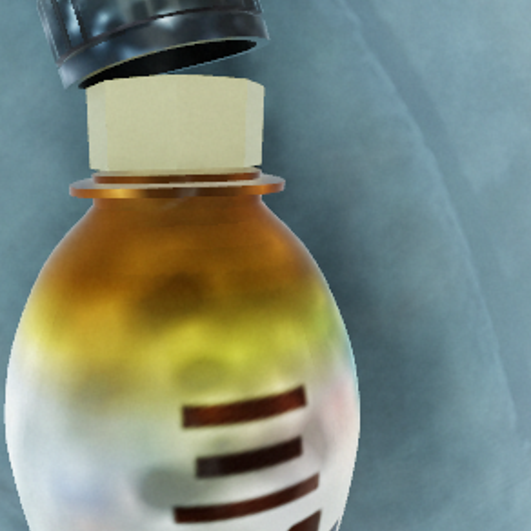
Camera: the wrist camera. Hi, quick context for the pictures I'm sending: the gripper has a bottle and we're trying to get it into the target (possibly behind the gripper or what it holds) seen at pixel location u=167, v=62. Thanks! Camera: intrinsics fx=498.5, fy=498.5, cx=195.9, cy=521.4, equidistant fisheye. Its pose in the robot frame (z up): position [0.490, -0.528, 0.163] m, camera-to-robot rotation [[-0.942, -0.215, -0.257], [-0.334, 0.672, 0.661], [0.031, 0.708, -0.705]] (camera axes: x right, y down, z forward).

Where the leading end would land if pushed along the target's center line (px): (168, 60)
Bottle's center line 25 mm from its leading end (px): (178, 236)
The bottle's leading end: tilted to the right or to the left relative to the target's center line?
Right
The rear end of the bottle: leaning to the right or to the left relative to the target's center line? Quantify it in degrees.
Left, 14 degrees
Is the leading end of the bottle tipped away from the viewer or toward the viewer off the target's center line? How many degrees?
Away, 1 degree
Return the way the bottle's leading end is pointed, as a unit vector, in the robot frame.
[0.34, -0.94, -0.01]
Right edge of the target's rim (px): (257, 45)
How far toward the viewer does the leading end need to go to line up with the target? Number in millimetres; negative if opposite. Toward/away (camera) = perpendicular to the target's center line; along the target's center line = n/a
-2
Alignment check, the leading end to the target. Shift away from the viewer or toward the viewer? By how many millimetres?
Away, 2 mm
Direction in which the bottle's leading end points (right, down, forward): [0.00, -0.71, -0.70]
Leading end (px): (175, 82)
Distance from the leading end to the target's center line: 2 mm
